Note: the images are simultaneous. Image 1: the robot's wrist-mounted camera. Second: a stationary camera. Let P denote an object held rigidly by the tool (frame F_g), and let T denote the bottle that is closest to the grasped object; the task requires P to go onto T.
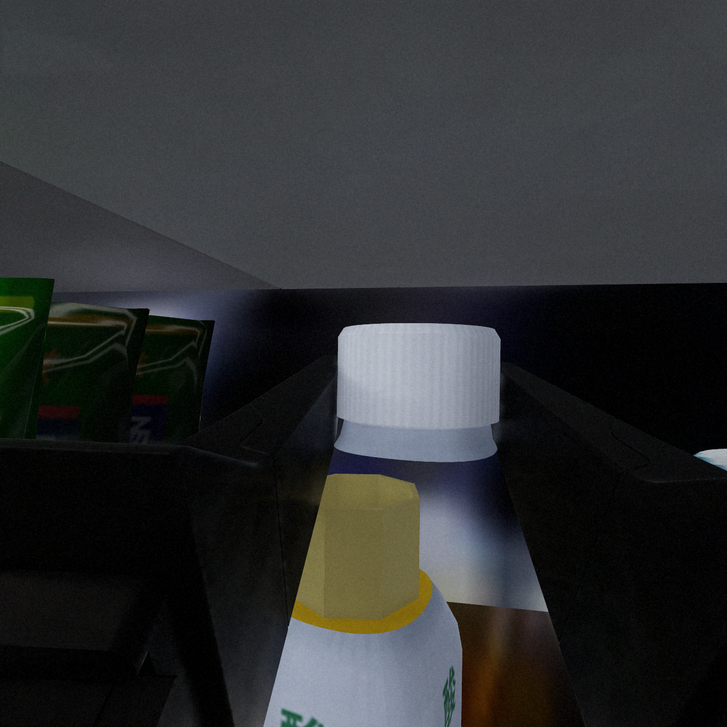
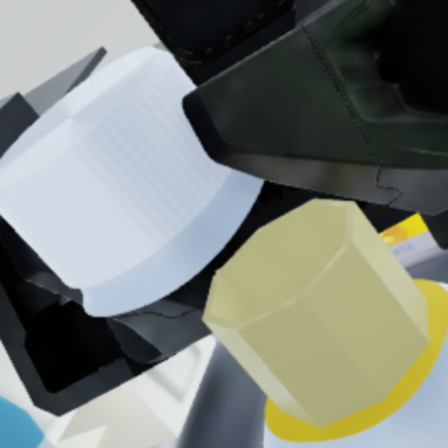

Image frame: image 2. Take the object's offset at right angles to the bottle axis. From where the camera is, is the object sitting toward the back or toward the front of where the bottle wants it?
back
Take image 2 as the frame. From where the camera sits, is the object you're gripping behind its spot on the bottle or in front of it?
Behind
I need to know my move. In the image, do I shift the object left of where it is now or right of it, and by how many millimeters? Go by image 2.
Right of it, 10.5 mm
